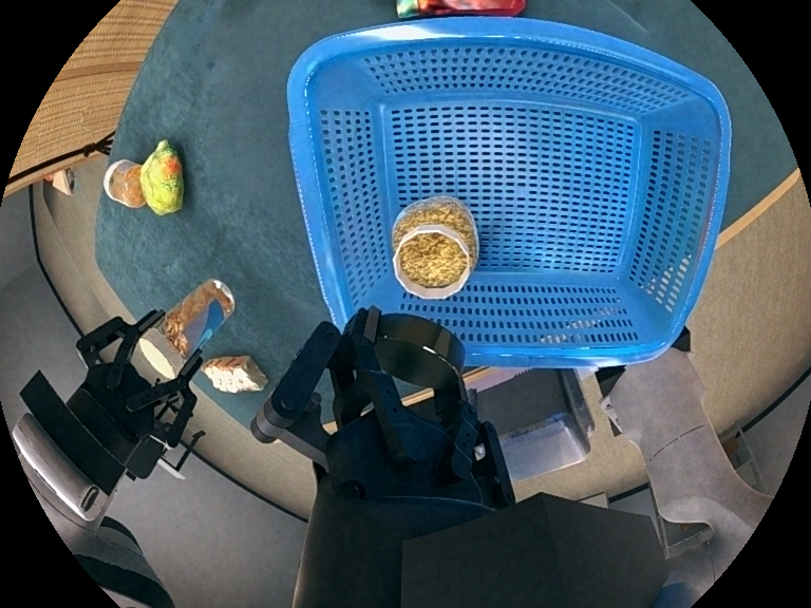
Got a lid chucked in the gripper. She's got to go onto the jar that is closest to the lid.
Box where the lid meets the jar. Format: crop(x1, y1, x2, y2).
crop(280, 180, 500, 400)
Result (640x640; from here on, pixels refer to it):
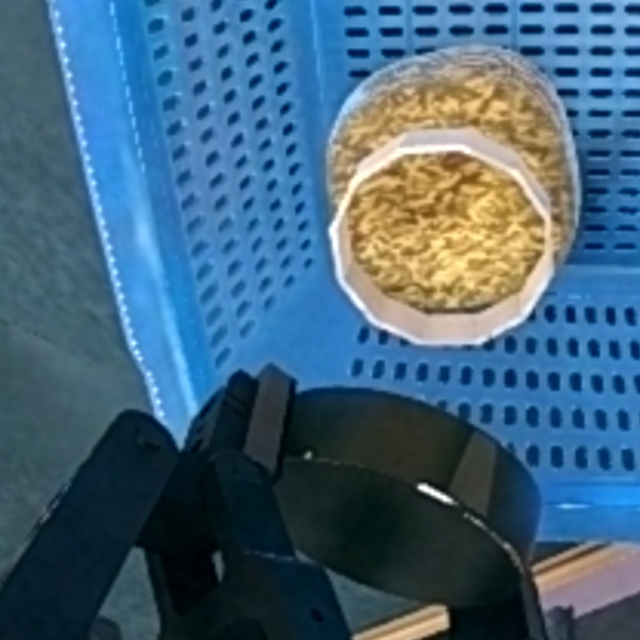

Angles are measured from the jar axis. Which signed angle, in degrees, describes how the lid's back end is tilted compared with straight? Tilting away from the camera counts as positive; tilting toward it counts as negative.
+22°

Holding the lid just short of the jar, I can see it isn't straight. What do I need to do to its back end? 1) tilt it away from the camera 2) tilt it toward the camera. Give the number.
2

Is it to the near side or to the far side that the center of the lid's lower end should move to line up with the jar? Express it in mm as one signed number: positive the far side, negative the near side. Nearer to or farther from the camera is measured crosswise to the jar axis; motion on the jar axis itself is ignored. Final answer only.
-30.4

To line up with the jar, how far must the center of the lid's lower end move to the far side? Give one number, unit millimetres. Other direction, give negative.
-30.4

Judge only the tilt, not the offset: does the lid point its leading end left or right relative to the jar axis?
Right

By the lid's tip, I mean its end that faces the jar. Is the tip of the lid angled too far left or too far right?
Too far right

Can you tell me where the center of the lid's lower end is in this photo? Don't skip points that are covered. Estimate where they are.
[405, 473]

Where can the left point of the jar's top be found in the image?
[330, 230]

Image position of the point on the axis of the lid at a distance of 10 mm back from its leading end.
[390, 511]

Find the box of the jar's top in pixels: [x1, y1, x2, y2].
[331, 145, 552, 345]

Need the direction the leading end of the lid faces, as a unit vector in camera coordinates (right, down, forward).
[0.35, -0.76, 0.54]

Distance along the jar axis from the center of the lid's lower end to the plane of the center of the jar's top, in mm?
50.9 mm

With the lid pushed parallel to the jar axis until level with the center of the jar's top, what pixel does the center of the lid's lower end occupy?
[428, 351]

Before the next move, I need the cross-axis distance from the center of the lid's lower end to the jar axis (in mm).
30.5 mm

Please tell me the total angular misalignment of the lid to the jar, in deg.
23°
